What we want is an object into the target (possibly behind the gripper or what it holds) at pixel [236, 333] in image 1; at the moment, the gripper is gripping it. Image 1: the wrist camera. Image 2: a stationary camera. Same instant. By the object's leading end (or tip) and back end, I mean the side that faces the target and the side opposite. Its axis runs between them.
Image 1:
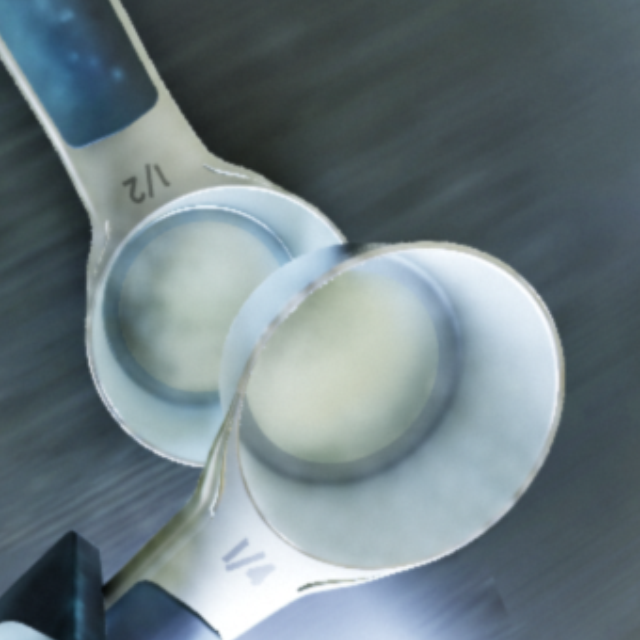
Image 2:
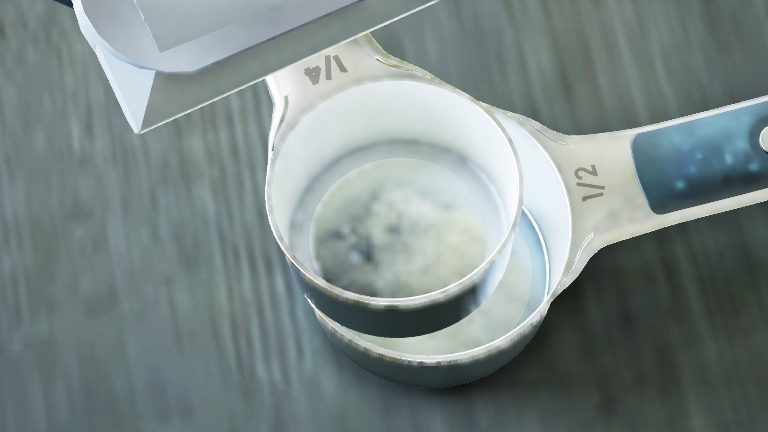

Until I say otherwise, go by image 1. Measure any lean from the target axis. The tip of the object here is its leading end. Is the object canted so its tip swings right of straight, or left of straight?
Right

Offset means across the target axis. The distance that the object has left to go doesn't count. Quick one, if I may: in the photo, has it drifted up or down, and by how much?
Down, 2.9 mm

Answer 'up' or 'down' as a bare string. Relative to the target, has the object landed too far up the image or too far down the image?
down

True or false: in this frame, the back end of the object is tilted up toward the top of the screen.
False

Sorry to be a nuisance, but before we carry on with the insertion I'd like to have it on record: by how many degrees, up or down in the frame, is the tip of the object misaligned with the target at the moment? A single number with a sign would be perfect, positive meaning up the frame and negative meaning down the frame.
+2°

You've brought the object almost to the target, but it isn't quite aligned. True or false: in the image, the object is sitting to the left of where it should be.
False
